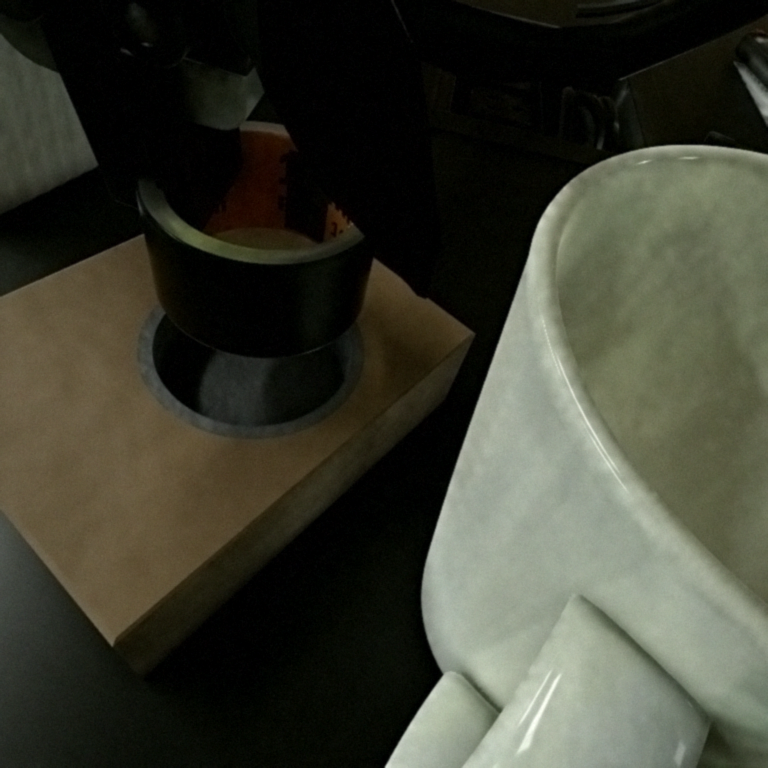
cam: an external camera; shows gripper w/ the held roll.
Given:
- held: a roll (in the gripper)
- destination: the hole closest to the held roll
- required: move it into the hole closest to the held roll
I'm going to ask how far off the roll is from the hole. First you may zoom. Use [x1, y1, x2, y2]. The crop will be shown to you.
[30, 150, 450, 570]
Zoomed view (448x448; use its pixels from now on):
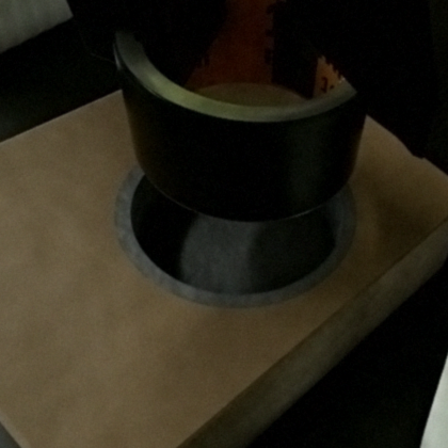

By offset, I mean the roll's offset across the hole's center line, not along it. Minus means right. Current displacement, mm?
-1.9 mm

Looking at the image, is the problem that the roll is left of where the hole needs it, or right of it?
It's right of it.

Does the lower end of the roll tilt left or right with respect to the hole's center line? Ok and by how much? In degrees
Left, 0.6°

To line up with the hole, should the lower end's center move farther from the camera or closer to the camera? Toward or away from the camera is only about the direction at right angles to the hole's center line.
Closer

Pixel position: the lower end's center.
[250, 139]

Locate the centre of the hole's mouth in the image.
[240, 206]

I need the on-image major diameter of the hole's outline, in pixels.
213 px

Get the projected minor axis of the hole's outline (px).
158 px

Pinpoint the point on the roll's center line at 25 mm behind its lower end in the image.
[253, 40]

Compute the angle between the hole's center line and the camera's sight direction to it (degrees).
39.7°

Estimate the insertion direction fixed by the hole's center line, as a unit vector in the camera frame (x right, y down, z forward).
[-0.18, 0.58, 0.79]

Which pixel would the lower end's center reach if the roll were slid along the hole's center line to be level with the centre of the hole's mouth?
[249, 196]

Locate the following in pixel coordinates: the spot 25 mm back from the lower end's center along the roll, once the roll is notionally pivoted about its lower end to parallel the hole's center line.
[251, 40]

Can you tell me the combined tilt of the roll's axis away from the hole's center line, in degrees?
0.7°
